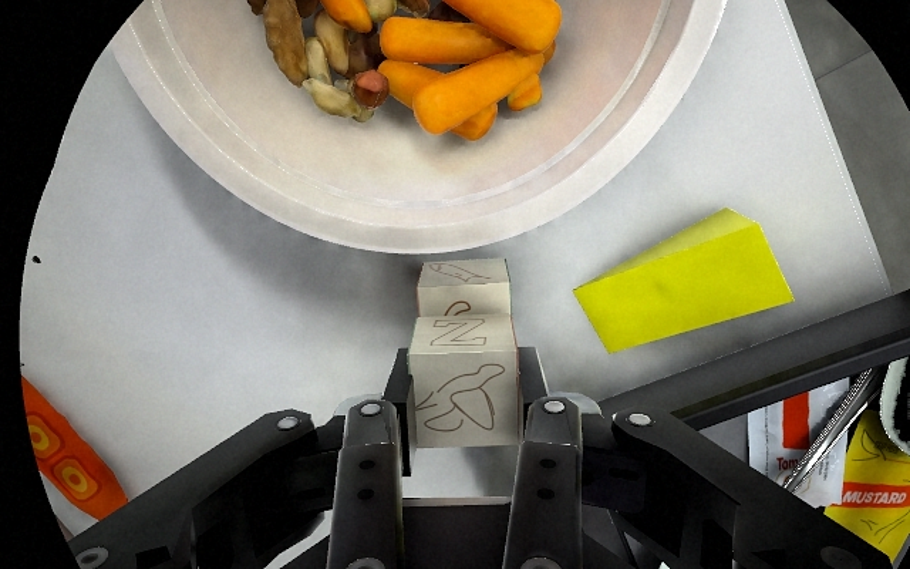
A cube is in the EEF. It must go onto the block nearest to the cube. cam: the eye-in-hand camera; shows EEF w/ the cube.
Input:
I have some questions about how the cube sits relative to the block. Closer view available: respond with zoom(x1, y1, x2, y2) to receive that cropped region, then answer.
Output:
zoom(350, 220, 580, 450)
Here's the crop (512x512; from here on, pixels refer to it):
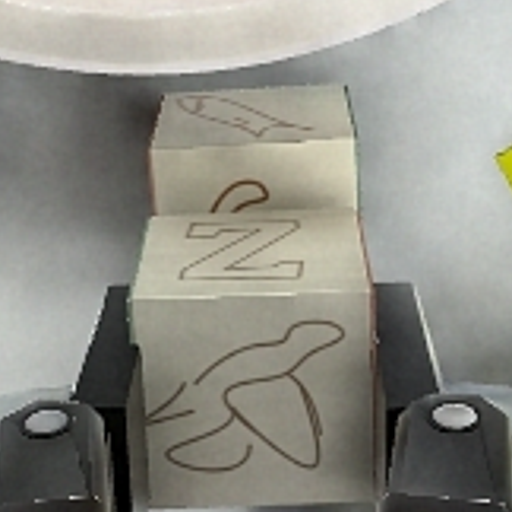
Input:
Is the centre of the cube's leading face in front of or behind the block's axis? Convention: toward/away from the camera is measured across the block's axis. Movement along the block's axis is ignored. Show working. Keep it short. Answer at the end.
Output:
Leading end at (257,306), block at (258,240)
Gap along the axis ≈ 2.7 mm
Pushed straight on, it lands at (257,298)
Its miss has a component of 58.2 px away from the viewer
Scale that way ≈ 6.3 px/mm
Offset = 58.2 / 6.3 = 9.2 mm
Answer: Behind
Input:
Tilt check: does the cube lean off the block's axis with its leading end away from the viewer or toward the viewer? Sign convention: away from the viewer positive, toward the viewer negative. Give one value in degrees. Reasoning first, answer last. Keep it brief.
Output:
If it were straight, the cube would be seen about 25° from end-on
It's seen about 24° from end-on
Its back end leans 25 - 24 = 1° toward the viewer, so its leading end points away from the viewer
Answer: 1
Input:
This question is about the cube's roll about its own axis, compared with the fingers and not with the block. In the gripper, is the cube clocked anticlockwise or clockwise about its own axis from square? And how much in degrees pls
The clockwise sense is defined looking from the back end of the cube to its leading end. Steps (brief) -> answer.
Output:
Across its leading end, its midline runs from (154,310) to (361,301)
Square in the fingers, that would run from (153,307) to (361,304)
So it's rolled about 1° anticlockwise
Answer: 1 degree anticlockwise
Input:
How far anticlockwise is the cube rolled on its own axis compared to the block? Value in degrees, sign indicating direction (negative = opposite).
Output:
-1
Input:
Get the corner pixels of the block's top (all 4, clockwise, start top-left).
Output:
(144,148), (359,136), (367,328), (162,338)
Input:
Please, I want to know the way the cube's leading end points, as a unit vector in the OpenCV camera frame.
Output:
[0.02, -0.30, 0.95]
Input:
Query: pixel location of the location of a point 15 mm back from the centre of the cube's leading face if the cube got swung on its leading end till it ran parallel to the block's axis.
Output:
(256,352)
